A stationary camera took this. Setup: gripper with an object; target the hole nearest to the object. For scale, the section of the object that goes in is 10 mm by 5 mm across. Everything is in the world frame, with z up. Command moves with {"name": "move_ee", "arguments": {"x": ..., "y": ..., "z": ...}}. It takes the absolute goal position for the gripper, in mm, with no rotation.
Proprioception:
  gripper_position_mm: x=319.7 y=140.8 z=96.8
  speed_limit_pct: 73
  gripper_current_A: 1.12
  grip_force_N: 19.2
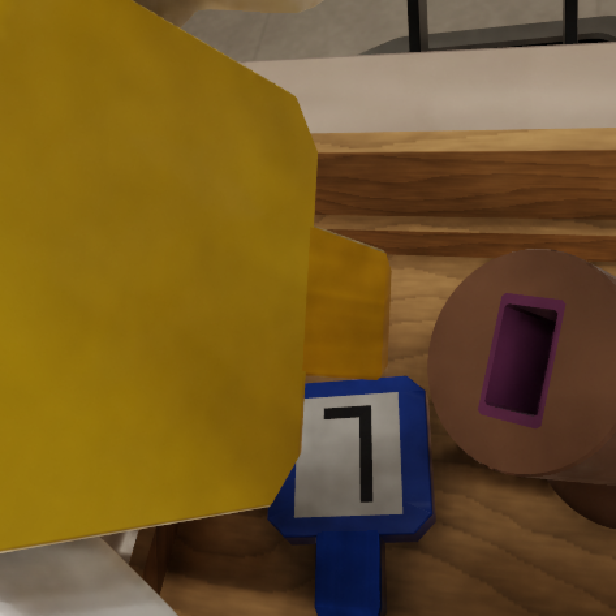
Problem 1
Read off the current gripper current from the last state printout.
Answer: 1.12 A
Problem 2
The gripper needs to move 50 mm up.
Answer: {"name": "move_ee", "arguments": {"x": 319.7, "y": 140.8, "z": 146.8}}
